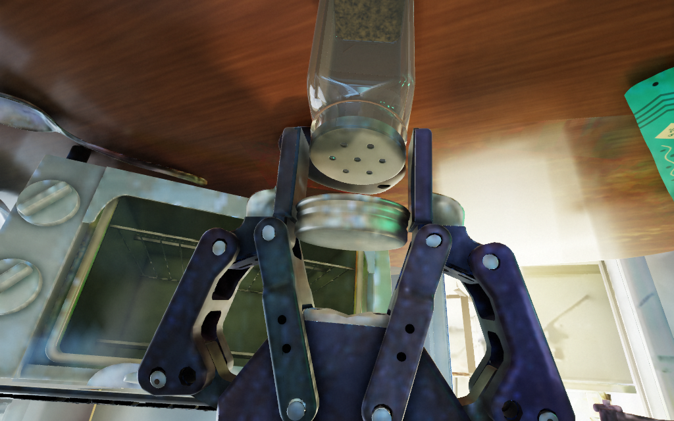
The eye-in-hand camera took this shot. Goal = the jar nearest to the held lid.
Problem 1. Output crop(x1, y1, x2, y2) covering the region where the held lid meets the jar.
crop(250, 100, 470, 320)
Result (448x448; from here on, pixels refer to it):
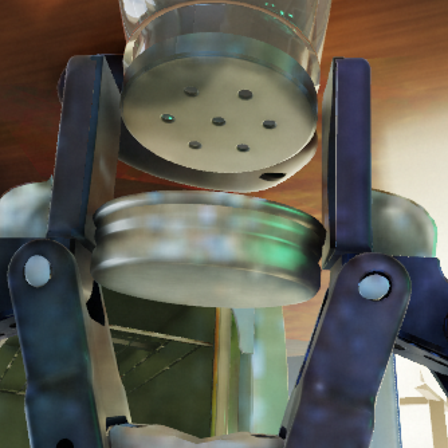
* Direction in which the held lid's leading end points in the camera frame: [0.06, -0.96, 0.27]
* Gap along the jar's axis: 23.7 mm
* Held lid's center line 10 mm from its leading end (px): (208, 278)

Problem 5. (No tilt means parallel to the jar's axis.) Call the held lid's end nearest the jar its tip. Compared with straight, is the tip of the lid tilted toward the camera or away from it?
The tip is tilted 10.9° toward the camera.

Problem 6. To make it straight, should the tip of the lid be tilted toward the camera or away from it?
The tip should be tilted 10.9° away from the camera.

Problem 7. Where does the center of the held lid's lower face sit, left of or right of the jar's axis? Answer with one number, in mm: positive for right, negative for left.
-0.4
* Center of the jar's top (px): (217, 122)

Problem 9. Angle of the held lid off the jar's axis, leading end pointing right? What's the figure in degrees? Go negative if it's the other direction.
0.5
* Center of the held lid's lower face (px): (210, 228)
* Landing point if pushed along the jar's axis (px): (215, 129)
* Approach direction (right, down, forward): [0.06, -0.89, 0.45]
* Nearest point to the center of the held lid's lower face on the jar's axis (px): (213, 223)

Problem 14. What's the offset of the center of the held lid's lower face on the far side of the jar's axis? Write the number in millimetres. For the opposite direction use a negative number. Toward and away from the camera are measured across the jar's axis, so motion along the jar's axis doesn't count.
2.4
